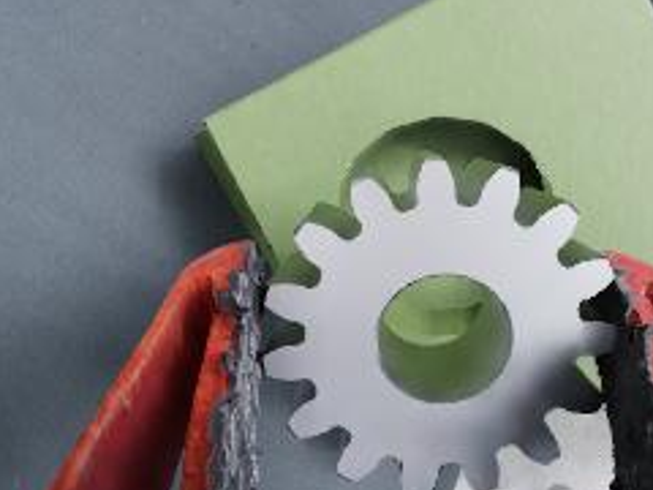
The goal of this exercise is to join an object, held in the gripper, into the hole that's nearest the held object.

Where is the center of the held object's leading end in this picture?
[430, 295]

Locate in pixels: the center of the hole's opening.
[443, 230]

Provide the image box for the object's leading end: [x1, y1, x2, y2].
[285, 151, 573, 428]

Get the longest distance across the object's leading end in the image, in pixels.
289

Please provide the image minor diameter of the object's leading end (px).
275

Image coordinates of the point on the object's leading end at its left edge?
[283, 292]

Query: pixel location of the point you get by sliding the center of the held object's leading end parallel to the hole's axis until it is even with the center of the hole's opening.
[429, 233]

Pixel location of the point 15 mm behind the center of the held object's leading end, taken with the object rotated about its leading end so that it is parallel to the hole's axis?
[430, 332]

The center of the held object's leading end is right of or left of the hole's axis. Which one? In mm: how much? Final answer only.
2.6 mm left

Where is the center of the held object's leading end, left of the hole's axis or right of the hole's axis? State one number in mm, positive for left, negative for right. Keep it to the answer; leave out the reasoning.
2.6

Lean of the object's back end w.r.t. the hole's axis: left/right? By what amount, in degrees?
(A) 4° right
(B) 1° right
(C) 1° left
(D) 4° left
A

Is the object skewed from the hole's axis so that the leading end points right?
No

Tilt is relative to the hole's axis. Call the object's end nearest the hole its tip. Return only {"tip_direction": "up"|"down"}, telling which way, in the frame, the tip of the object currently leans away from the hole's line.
{"tip_direction": "down"}

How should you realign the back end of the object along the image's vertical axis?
Tilt it down

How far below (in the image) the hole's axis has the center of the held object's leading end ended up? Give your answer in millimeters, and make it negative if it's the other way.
0.6
